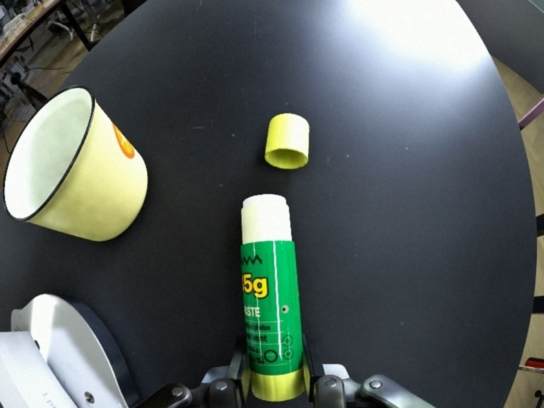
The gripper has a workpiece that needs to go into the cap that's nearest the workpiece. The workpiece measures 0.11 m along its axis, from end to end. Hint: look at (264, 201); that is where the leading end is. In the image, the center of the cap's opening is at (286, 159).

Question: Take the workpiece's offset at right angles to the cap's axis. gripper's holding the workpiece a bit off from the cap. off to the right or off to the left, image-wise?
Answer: to the left
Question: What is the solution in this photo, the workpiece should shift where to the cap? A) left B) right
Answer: B
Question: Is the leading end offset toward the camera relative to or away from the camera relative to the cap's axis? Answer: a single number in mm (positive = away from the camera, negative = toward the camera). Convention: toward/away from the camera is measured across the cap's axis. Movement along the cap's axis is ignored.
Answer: -15.3
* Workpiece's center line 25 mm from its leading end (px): (267, 244)
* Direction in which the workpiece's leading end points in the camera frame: [-0.07, -0.95, 0.29]
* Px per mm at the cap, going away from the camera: 0.7
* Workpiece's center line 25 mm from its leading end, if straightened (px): (259, 244)
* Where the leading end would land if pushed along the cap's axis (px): (271, 146)
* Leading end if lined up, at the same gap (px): (281, 210)
